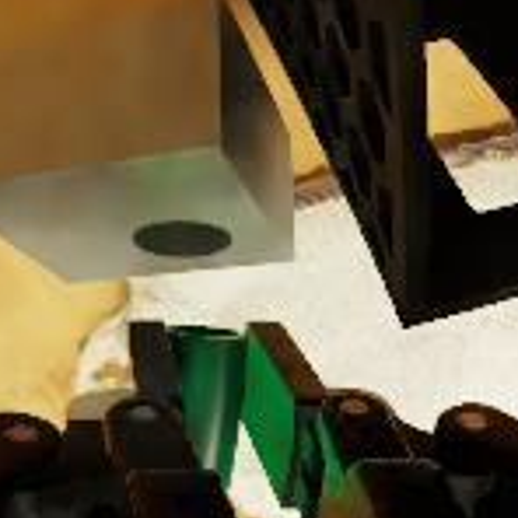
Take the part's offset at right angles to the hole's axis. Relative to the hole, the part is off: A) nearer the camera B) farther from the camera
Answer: A

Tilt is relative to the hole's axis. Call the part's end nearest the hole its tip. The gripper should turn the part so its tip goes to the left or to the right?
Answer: So the tip goes to the left.

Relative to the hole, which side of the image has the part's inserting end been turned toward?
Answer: Right

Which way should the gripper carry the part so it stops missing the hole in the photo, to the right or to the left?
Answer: It should carry it to the left.

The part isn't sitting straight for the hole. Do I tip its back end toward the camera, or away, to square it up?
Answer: Toward

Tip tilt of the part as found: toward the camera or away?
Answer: As found, the tip is tilted 23.4° toward the camera.
